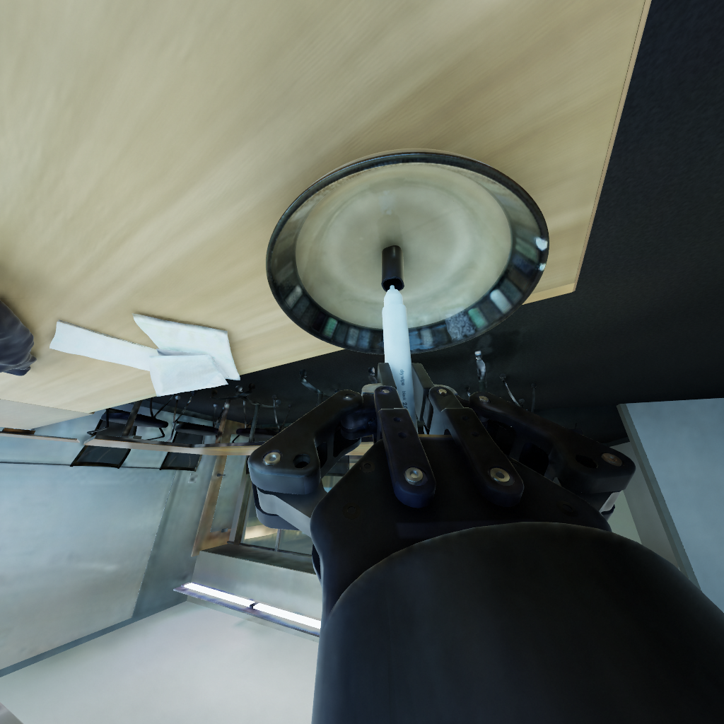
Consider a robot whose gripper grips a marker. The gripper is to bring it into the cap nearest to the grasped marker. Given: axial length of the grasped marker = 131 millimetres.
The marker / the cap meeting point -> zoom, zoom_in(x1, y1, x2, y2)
zoom_in(340, 250, 440, 350)
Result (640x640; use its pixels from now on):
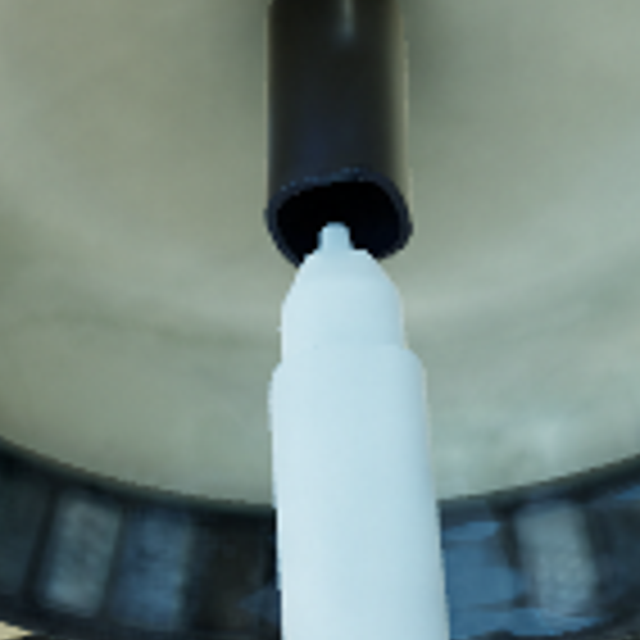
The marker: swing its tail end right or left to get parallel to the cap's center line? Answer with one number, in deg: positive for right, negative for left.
-2
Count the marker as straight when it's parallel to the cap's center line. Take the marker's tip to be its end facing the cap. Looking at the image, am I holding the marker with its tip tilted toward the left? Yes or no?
Yes
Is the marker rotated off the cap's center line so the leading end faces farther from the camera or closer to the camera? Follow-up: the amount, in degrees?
farther, 1°
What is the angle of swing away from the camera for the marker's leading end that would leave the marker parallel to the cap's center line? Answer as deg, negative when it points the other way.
-1
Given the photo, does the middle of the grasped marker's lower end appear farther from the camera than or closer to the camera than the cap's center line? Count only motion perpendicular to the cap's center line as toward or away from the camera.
closer
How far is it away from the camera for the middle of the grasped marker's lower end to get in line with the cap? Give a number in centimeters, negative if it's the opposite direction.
0.19
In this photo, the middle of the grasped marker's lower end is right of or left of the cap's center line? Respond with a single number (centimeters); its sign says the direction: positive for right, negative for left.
-0.06
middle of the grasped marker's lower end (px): [333, 228]
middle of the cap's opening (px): [338, 223]
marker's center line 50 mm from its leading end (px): [360, 571]
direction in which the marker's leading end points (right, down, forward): [-0.01, -0.90, 0.43]
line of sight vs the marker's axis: 48°
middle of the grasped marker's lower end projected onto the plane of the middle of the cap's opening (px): [333, 214]
